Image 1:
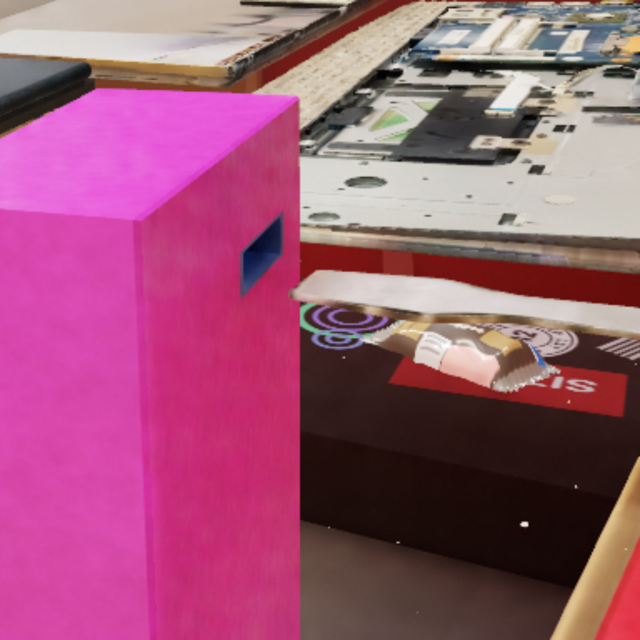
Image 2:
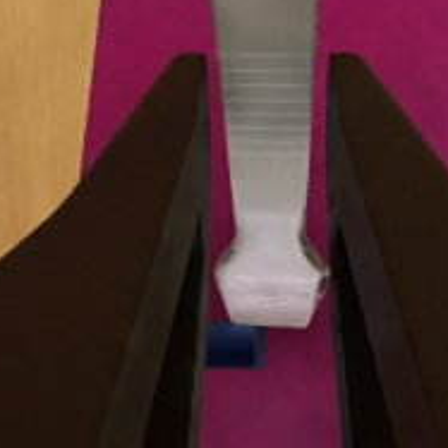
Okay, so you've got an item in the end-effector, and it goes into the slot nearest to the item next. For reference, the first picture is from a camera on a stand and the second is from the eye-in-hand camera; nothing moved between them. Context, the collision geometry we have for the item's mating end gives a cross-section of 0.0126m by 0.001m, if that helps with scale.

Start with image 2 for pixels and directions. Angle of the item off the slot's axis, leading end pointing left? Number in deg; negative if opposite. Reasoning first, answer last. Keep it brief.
Leading end at (270, 324)
50 mm back along its center line: (265, 133)
If it were straight, that would be at (265, 139)
The difference has a component of 1.2 px right
At about 9.98 px/mm, that's 1.2 / 9.98 = 0.1 mm
Its tail end leans asin(0.1 / 50) = 0° that way
Answer: 0

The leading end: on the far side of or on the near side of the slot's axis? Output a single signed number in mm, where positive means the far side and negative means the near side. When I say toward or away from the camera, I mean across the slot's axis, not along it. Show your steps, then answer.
Image 2: leading end at (270, 324), slot at (193, 344)
Image 1: leading end at (297, 283), slot at (262, 253)
Let g be the gap along the axis, d the offset away from image 2's camera, and s the offset to the right in image 2
s ≈ 10.6 mm
In image 2 it looks 0.4 mm out along the axis: 0.34 g + 0.94 d - 0.09 s = 0.4
In image 1 it looks 4.6 mm out along the axis: 0.96 g + 0.13 d - 0.25 s = 4.6
Solving: g = 7.7 mm, d = -1.4 mm
Answer: -1.4

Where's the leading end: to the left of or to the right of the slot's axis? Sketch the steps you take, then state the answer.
Leading end at (270, 324), slot at (193, 344)
Gap along the axis ≈ 7.8 mm
Pushed straight in, it lands at (271, 345)
Its miss has a component of 77.6 px right
Scale that way ≈ 7.29 px/mm
Offset = 77.6 / 7.29 = 10.6 mm
Answer: Right

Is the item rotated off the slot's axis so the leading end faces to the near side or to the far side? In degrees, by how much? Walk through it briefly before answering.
Leading end at (270, 324)
50 mm back along its center line: (265, 133)
If it were straight, that would be at (265, 139)
The difference has a component of 6.2 px to the far side
At about 9.01 px/mm, that's 6.2 / 9.01 = 0.7 mm
Its tail end leans asin(0.7 / 50) = 1° that way, so its leading end points to the near side
Answer: Near side, 1°
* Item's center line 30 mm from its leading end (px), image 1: (548, 312)
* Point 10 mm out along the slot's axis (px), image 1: (335, 259)
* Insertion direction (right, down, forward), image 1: [-0.88, -0.08, 0.46]
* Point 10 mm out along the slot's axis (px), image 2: (188, 317)
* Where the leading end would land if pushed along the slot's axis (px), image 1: (238, 277)
